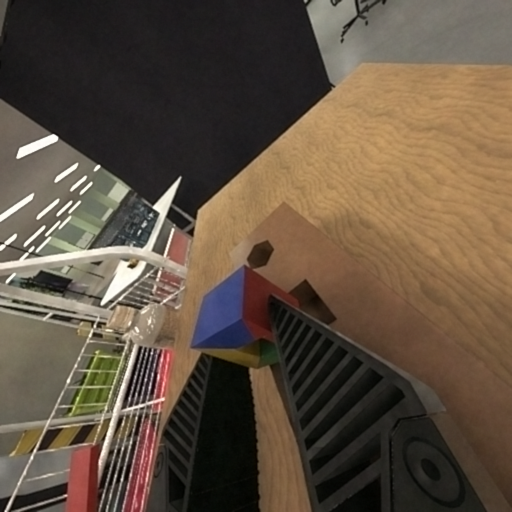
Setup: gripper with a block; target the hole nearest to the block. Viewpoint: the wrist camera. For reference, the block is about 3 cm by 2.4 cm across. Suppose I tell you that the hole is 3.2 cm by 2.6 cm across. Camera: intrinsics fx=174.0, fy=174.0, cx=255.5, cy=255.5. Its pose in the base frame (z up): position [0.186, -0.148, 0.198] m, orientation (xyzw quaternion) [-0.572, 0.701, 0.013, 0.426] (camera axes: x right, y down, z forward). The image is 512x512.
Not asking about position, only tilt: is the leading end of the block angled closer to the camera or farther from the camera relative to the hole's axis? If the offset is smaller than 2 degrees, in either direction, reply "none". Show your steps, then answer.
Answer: Leading end at (277, 333)
30 mm back along its center line: (229, 310)
If it were straight, that would be at (235, 319)
The difference has a component of 10.3 px farther from the camera
At about 1.71 px/mm, that's 10.3 / 1.71 = 6.0 mm
Its back end leans asin(6.0 / 30) = 12° that way, so its leading end points closer to the camera
Answer: Closer
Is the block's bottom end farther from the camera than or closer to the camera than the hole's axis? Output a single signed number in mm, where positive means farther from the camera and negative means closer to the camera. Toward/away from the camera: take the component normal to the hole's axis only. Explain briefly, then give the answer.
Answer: Leading end at (277, 333), hole at (294, 315)
Gap along the axis ≈ 4.7 mm
Pushed straight in, it lands at (282, 335)
Its miss has a component of 4.8 px farther from the camera
Scale that way ≈ 1.77 px/mm
Offset = 4.8 / 1.77 = 2.7 mm
Answer: 2.7
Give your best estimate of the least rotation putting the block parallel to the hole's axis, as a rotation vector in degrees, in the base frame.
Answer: [9, -8, 0]
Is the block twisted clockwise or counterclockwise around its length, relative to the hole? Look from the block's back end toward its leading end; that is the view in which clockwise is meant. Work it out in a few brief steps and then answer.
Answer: Across its leading end, its midline runs from (275, 311) to (280, 361)
Matched to the hole, that would run from (271, 314) to (286, 358)
So it's rolled about 15° clockwise
Answer: Clockwise
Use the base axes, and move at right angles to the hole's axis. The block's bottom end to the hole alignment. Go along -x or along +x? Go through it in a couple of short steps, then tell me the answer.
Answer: Move down in the image ≈ -11.3 mm, along [-0.88, 0.47, 0.00]
Move farther from the camera ≈ -2.7 mm, along [0.47, 0.88, 0.00]
x: -11.3 × -0.88 + -2.7 × 0.47 = 8.7 mm
Answer: +x
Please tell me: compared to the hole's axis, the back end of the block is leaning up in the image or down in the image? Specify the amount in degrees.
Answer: Up, 3 degrees
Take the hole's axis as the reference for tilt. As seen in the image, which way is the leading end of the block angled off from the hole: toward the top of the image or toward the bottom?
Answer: bottom
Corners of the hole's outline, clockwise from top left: (263, 312), (305, 278), (337, 319), (282, 358)
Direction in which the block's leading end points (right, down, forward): [0.71, 0.53, 0.46]
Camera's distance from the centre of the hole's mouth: 9.6 cm
